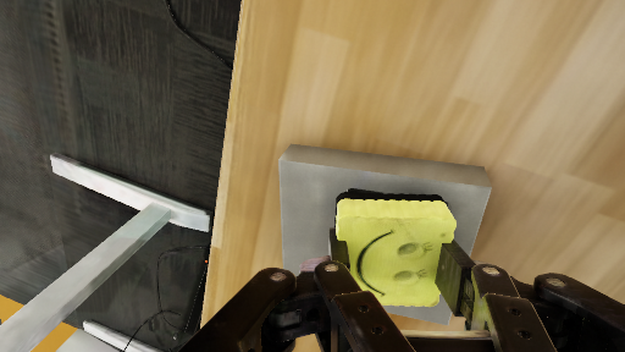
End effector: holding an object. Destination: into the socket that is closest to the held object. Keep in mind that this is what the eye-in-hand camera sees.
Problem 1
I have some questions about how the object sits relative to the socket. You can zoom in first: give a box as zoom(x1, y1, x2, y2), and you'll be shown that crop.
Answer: zoom(300, 80, 490, 270)
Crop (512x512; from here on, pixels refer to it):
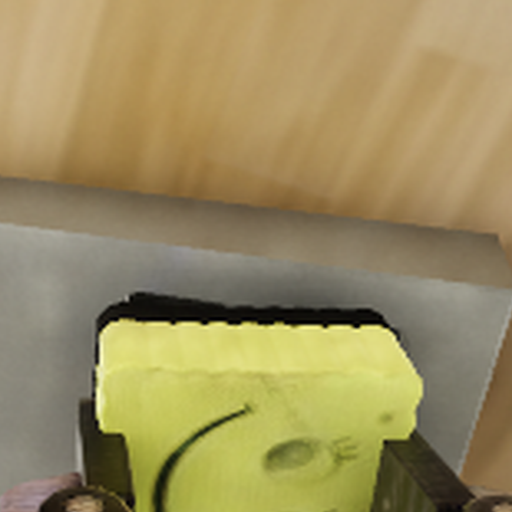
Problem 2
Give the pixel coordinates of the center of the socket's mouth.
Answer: (244,423)
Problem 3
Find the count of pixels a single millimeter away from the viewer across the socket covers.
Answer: 3.9
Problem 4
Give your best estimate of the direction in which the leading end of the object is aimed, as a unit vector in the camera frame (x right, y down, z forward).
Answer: [0.03, -0.43, 0.90]
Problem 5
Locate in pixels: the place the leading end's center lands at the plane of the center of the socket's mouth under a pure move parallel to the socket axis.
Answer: (232,383)
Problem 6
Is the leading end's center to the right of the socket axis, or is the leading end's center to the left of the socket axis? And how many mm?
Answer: left, 3 mm
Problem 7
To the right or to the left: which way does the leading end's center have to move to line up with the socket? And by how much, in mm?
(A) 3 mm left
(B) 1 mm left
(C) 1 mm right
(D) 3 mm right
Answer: D
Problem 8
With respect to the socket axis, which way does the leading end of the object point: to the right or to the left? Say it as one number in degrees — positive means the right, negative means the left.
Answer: -13
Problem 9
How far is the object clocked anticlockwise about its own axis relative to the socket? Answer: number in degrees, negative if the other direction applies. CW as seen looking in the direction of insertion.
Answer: 0
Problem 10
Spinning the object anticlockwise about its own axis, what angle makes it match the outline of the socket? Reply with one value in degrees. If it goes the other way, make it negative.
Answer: 0
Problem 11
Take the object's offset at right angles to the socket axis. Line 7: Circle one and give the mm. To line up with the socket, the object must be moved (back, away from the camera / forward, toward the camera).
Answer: Back, away from the camera, 9 mm
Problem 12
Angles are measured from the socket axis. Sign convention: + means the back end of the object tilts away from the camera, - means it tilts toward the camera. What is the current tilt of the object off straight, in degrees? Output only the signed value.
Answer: -3
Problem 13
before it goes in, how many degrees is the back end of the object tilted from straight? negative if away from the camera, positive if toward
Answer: +3°
